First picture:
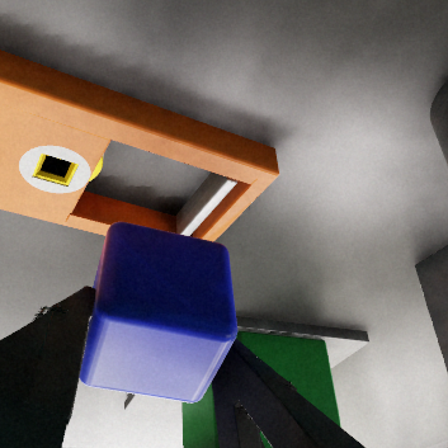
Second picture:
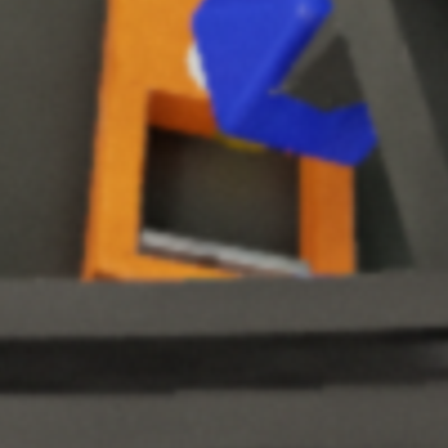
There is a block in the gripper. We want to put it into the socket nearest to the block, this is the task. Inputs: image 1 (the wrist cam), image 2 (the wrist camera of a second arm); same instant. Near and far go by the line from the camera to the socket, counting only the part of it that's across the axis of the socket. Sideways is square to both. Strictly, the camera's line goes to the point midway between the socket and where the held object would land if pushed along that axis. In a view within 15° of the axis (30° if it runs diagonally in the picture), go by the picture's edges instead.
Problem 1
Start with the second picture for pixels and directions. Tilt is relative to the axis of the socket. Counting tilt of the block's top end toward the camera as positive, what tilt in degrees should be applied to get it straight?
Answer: 11.0°
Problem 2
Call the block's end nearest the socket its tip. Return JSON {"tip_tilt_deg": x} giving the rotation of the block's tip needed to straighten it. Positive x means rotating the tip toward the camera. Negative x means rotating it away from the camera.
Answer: {"tip_tilt_deg": -11.0}
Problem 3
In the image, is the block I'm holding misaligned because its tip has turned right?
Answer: No
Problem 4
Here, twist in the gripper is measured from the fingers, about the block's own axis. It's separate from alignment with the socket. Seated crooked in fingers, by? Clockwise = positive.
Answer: -9.9°
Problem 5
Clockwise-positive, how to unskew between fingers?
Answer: +9.9°
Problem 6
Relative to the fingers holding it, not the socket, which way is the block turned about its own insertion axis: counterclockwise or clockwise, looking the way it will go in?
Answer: Counterclockwise
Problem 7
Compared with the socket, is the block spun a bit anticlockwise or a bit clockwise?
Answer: anticlockwise
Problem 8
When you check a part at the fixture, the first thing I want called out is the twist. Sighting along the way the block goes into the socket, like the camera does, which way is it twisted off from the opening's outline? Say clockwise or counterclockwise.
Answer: counterclockwise
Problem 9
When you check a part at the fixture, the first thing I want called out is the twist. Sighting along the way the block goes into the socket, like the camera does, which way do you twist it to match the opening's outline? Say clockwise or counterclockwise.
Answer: clockwise
